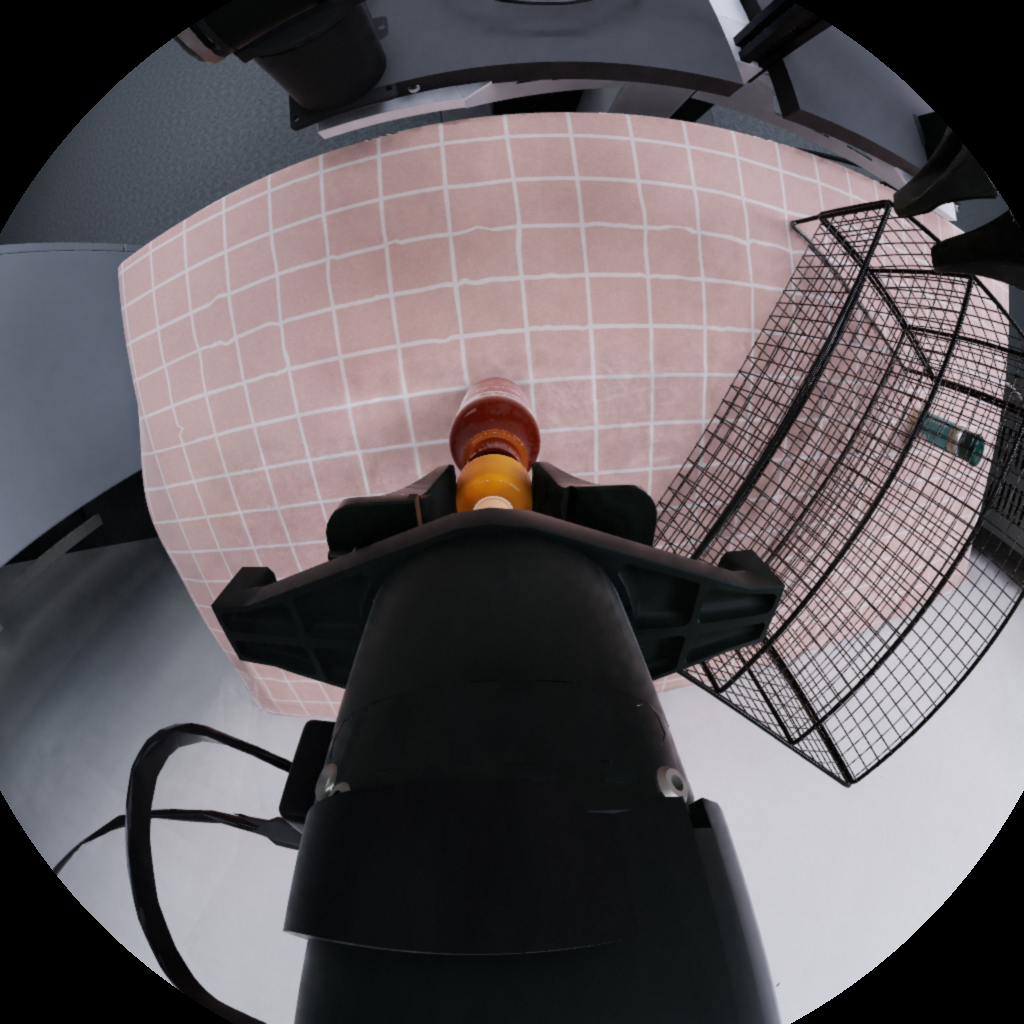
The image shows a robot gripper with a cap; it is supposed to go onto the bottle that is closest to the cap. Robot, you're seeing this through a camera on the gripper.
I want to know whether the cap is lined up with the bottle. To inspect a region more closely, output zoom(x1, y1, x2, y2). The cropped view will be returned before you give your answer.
zoom(420, 410, 560, 550)
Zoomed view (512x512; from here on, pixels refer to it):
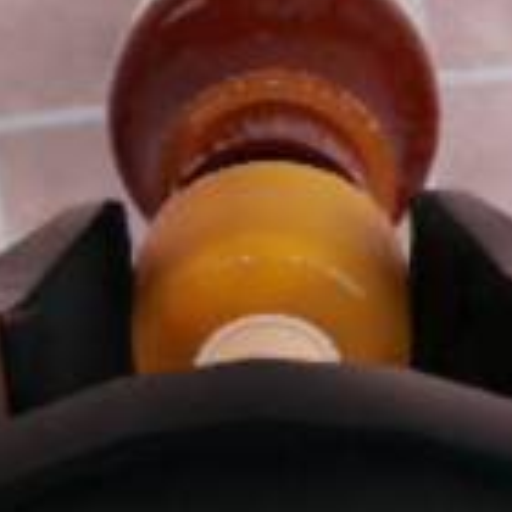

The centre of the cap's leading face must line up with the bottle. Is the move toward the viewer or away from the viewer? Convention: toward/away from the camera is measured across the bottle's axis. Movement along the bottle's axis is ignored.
Toward

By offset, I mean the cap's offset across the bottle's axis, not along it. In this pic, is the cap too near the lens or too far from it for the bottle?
Too far

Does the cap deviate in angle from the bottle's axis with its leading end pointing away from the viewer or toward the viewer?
Toward

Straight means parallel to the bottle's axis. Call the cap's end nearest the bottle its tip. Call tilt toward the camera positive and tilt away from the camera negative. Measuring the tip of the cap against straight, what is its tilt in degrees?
+3°

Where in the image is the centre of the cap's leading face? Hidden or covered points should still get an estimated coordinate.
(270, 289)

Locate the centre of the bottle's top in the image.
(269, 239)

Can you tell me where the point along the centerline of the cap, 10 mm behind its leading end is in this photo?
(271, 329)

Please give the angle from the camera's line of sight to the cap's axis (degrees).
26

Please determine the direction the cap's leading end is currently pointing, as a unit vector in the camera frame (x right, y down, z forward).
[-0.05, -0.49, 0.87]

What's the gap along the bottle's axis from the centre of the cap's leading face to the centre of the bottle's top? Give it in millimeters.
4.5 mm

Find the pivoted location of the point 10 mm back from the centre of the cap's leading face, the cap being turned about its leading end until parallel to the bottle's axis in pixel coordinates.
(269, 324)

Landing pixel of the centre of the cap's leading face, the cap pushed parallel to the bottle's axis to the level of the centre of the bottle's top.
(271, 274)
